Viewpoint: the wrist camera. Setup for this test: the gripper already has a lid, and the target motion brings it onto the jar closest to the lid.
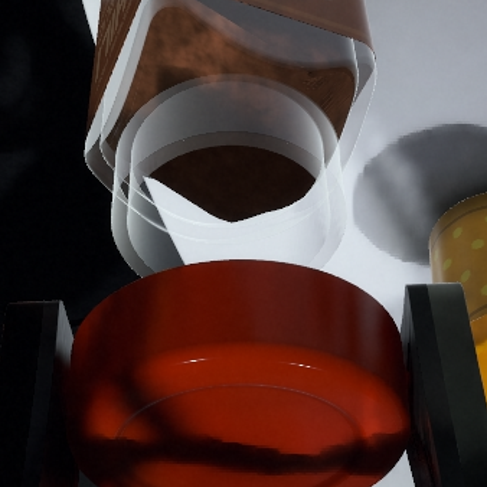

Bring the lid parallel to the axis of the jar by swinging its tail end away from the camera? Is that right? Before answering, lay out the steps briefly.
Leading end at (235, 359)
10 mm back along its center line: (237, 424)
If it were straight, that would be at (237, 419)
The difference has a component of 5.3 px away from the camera
At about 4.7 px/mm, that's 5.3 / 4.7 = 1.1 mm
Its tail end leans asin(1.1 / 10) = 6° that way, so its leading end points toward the camera
Answer: No
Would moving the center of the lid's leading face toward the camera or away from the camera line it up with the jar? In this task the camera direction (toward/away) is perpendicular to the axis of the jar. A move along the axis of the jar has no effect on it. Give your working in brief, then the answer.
Leading end at (235, 359), jar at (228, 224)
Gap along the axis ≈ 35.1 mm
Pushed straight on, it lands at (230, 187)
Its miss has a component of 37.5 px toward the camera
Scale that way ≈ 4.66 px/mm
Offset = 37.5 / 4.66 = 8.0 mm
Answer: Away
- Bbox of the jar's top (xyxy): [111, 132, 347, 304]
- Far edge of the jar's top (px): (231, 305)
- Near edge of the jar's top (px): (225, 131)
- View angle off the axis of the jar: 43 deg
